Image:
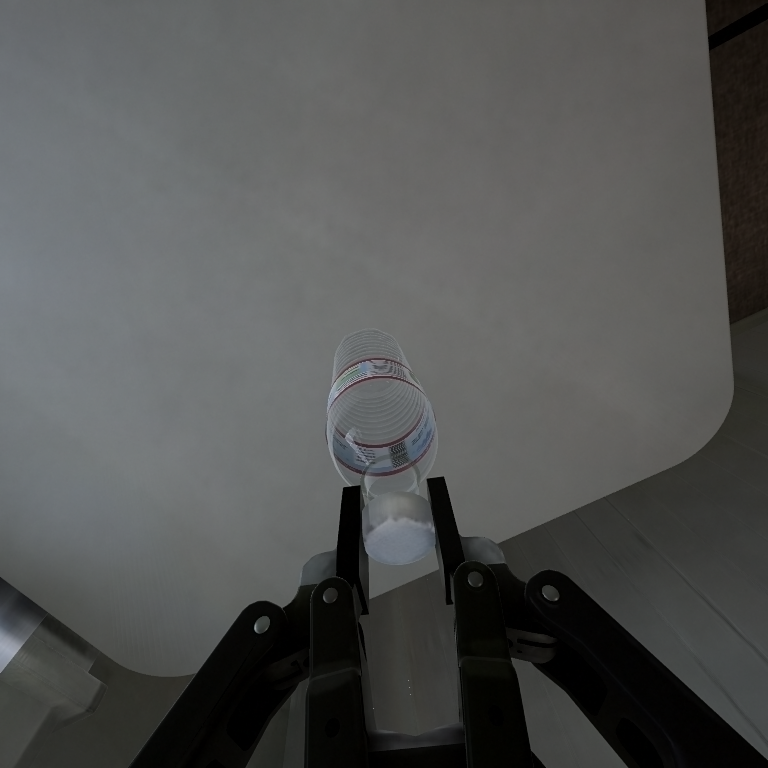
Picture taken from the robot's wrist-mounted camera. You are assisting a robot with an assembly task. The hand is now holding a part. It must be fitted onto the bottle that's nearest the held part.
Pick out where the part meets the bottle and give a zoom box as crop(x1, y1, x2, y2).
crop(340, 430, 490, 580)
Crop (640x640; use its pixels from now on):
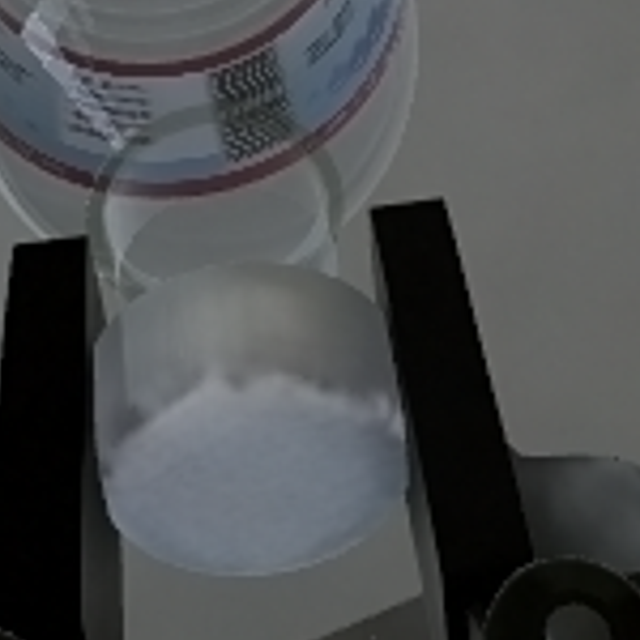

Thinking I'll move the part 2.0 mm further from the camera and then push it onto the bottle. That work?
Not yet. Tilt the part's tail end 4° to the right and 7° nearer to the camera, pivoting on its leading end. Then make that move, and slide it straight on.
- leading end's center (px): (244, 370)
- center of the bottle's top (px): (228, 280)
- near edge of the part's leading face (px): (222, 259)
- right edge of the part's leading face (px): (399, 347)
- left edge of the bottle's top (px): (116, 302)
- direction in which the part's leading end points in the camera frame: [-0.05, -0.49, 0.87]
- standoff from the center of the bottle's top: 14.8 mm
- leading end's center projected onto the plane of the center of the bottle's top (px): (224, 264)
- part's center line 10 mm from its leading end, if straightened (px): (259, 454)
